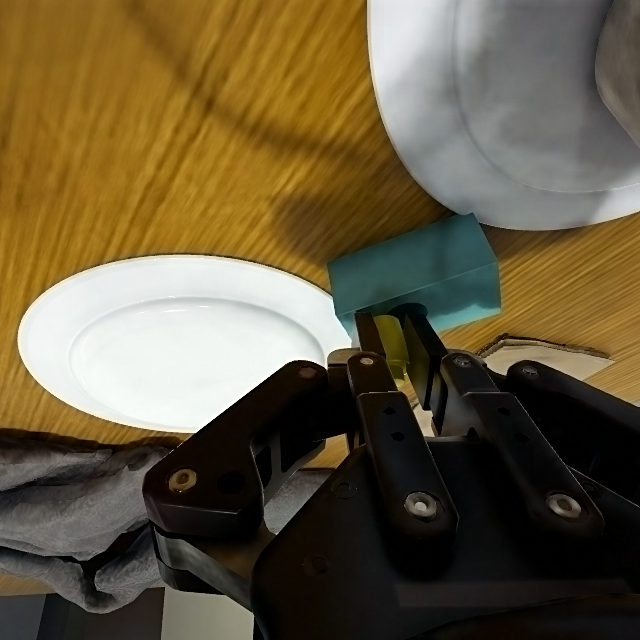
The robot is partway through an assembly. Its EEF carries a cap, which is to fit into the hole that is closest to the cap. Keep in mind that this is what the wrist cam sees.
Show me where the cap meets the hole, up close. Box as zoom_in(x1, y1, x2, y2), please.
zoom_in(310, 220, 480, 390)
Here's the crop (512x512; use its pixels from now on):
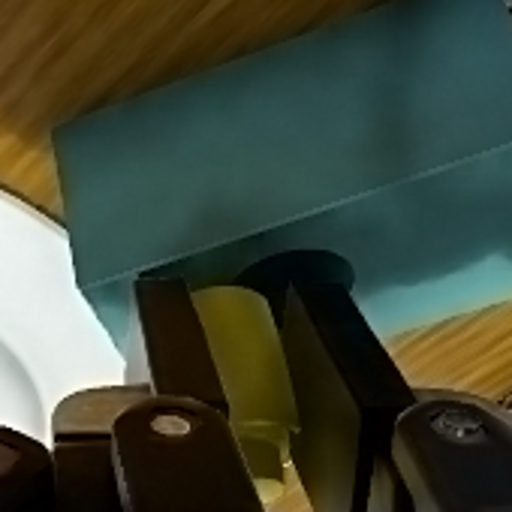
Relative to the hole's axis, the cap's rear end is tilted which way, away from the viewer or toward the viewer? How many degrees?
4° away
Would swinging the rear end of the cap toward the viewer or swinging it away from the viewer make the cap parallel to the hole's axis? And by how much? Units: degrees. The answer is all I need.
4° toward
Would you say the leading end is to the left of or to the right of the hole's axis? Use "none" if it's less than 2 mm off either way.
Left
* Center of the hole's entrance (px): [289, 290]
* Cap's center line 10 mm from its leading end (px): [225, 377]
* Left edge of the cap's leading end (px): [160, 326]
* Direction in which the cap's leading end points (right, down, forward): [-0.08, -0.84, 0.53]
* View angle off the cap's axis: 59°
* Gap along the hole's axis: 2.8 mm
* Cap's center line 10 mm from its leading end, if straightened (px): [229, 374]
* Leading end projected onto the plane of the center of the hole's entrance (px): [210, 299]
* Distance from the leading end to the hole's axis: 11.3 mm
